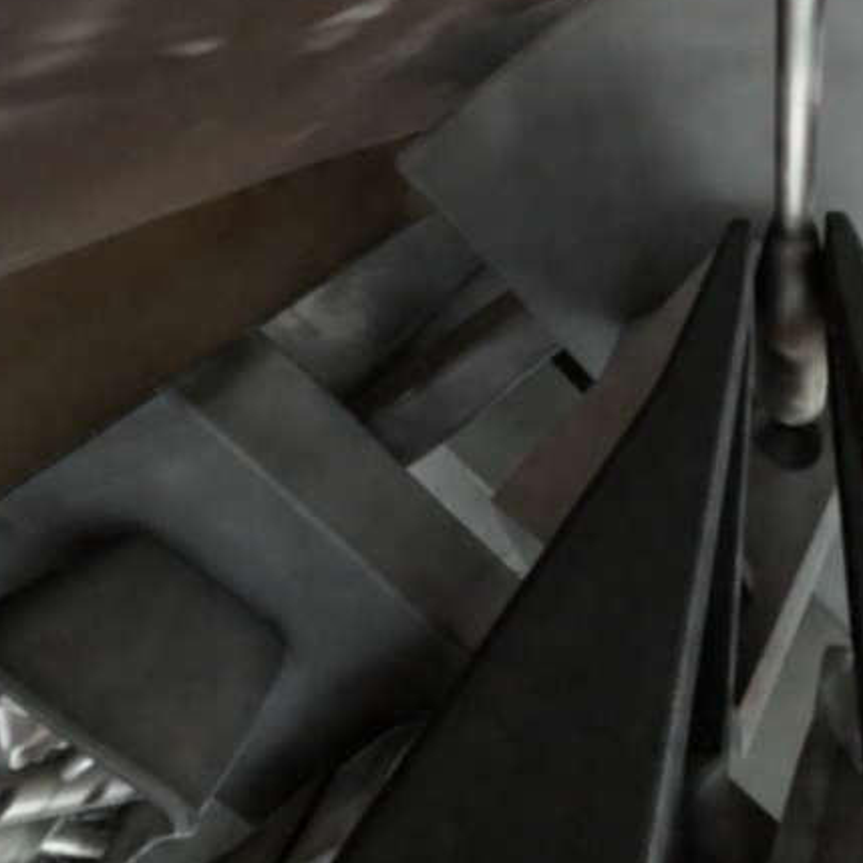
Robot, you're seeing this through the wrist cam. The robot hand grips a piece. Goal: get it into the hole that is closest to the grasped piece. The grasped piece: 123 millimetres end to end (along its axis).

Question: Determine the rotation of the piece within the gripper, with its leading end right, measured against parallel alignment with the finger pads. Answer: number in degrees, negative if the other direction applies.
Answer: -1
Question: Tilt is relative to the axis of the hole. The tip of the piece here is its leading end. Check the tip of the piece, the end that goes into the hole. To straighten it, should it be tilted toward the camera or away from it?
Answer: Toward the camera
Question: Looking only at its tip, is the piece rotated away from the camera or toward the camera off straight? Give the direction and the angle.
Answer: Away from the camera, 3°
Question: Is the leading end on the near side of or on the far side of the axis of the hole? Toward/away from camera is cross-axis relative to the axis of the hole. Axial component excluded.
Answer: Far side
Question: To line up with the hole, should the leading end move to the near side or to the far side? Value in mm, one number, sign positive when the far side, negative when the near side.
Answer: -5
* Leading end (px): [788, 392]
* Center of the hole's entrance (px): [785, 434]
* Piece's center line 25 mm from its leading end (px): [791, 316]
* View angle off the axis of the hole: 29 degrees
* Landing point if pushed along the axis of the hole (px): [787, 411]
